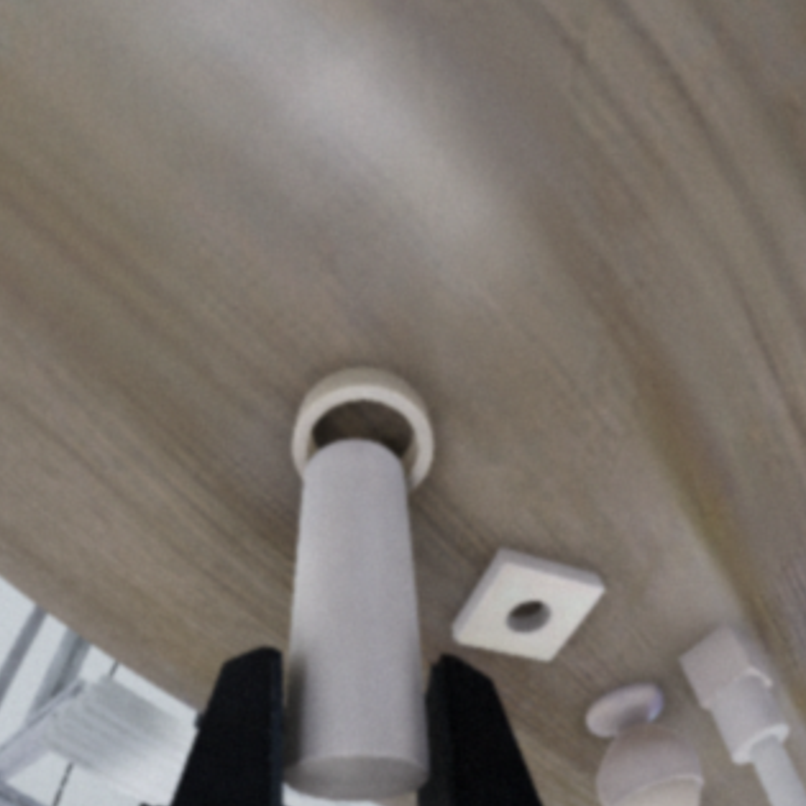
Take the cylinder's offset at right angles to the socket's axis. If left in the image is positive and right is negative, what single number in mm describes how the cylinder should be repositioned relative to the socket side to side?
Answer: -2.5 mm
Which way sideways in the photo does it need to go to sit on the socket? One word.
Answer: right
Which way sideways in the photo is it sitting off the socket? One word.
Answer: left
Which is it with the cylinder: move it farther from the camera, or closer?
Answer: Move it closer to the camera, 7.7 mm.
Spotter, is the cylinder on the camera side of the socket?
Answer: No
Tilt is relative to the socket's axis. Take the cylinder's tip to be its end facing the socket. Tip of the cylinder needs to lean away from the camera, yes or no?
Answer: Yes
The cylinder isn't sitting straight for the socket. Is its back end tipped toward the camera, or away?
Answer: Away
